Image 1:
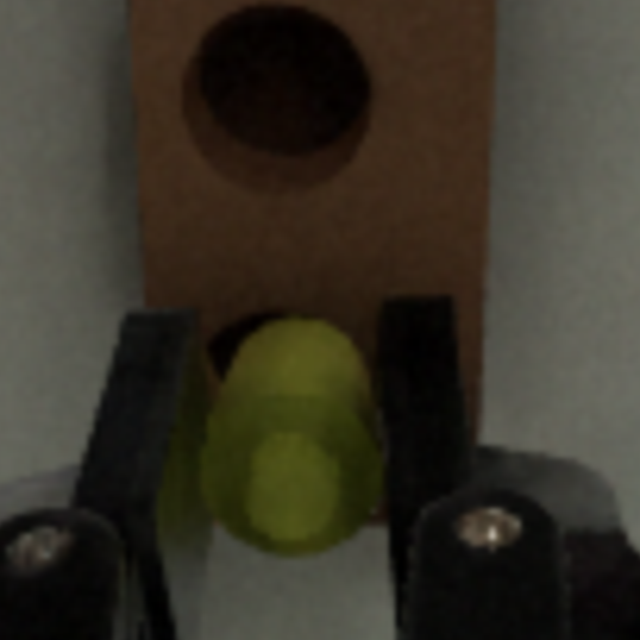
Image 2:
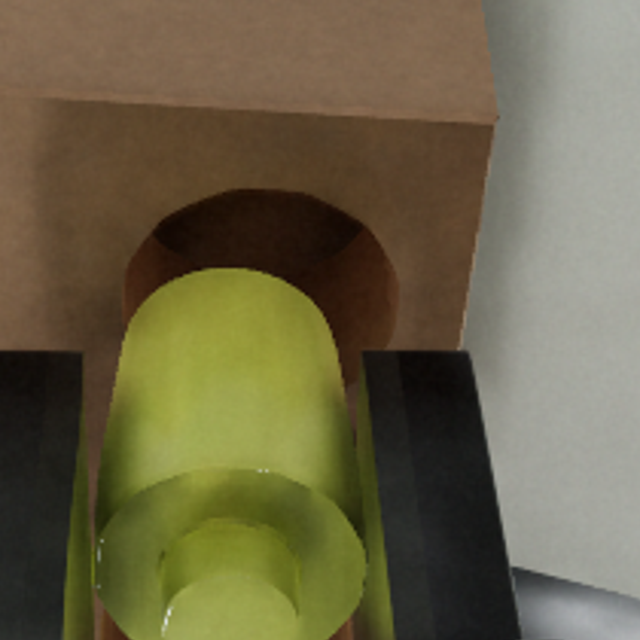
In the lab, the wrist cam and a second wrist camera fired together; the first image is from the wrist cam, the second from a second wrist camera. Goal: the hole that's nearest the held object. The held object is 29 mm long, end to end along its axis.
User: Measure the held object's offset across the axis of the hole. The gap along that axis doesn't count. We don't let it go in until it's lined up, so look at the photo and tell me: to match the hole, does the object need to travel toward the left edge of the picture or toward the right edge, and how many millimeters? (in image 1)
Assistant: Toward the left edge, 1.8 mm
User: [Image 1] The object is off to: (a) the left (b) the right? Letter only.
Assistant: b
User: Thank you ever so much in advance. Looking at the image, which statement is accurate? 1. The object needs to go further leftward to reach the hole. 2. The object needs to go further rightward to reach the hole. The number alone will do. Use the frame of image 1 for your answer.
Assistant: 1
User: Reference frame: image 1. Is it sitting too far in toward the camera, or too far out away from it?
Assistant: Too far in toward the camera
